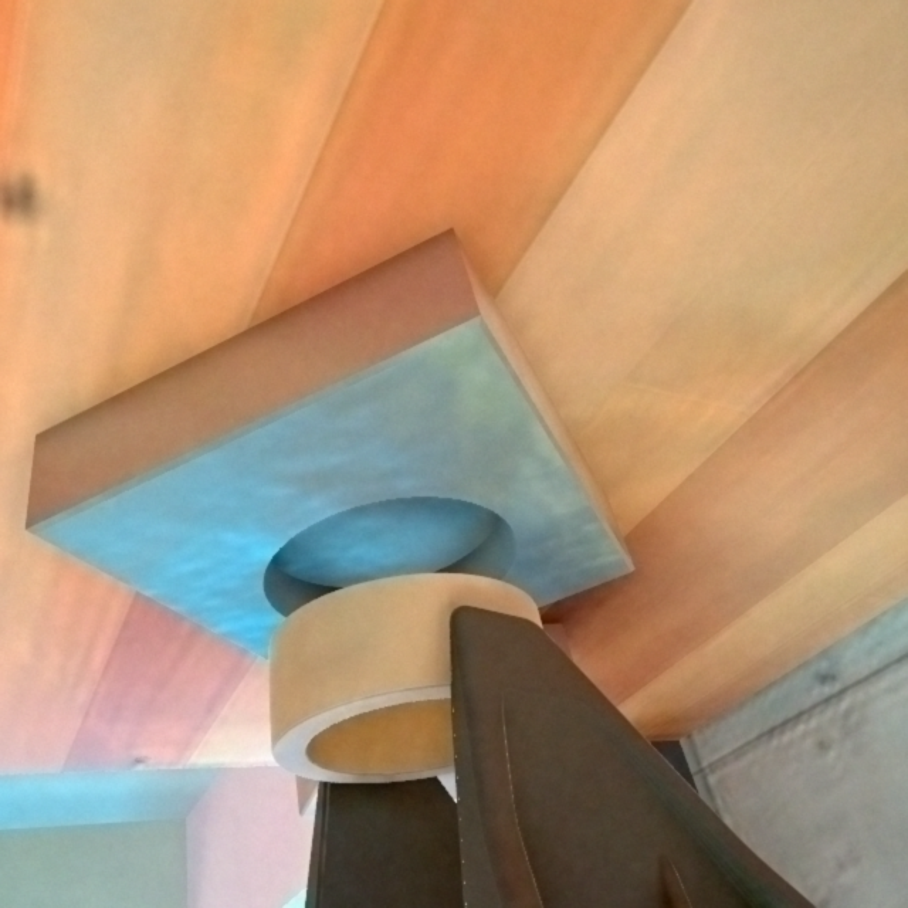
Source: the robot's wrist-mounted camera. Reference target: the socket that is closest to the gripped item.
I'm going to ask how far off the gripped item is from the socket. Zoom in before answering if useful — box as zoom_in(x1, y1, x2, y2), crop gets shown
zoom_in(210, 290, 720, 800)
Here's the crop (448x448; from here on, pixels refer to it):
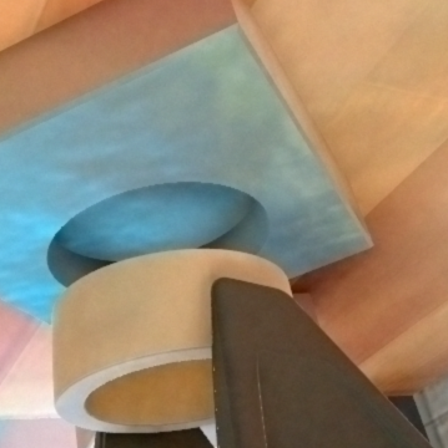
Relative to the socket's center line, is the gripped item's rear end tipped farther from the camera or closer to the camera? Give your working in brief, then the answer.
Leading end at (172, 305)
10 mm back along its center line: (179, 362)
If it were straight, that would be at (183, 361)
The difference has a component of 0.8 px farther from the camera
At about 2.34 px/mm, that's 0.8 / 2.34 = 0.3 mm
Its rear end leans asin(0.3 / 10) = 2° that way, so its leading end points closer to the camera
Answer: Farther
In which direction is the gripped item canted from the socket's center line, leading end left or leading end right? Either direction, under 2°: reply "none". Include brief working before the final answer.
Leading end at (172, 305)
10 mm back along its center line: (179, 362)
If it were straight, that would be at (183, 361)
The difference has a component of 3.6 px left
At about 6.28 px/mm, that's 3.6 / 6.28 = 0.6 mm
Its rear end leans asin(0.6 / 10) = 3° that way, so its leading end points right
Answer: Right
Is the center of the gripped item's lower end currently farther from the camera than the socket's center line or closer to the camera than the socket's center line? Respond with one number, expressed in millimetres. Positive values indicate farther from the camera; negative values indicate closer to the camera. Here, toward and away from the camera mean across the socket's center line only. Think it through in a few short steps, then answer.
Leading end at (172, 305), socket at (161, 247)
Gap along the axis ≈ 13.2 mm
Pushed straight in, it lands at (160, 238)
Its miss has a component of 9.7 px closer to the camera
Scale that way ≈ 2.79 px/mm
Offset = 9.7 / 2.79 = 3.5 mm
Answer: -3.5
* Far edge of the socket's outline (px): (170, 296)
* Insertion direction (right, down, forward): [-0.20, -0.78, 0.59]
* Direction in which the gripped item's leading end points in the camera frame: [-0.15, -0.81, 0.57]
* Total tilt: 4°
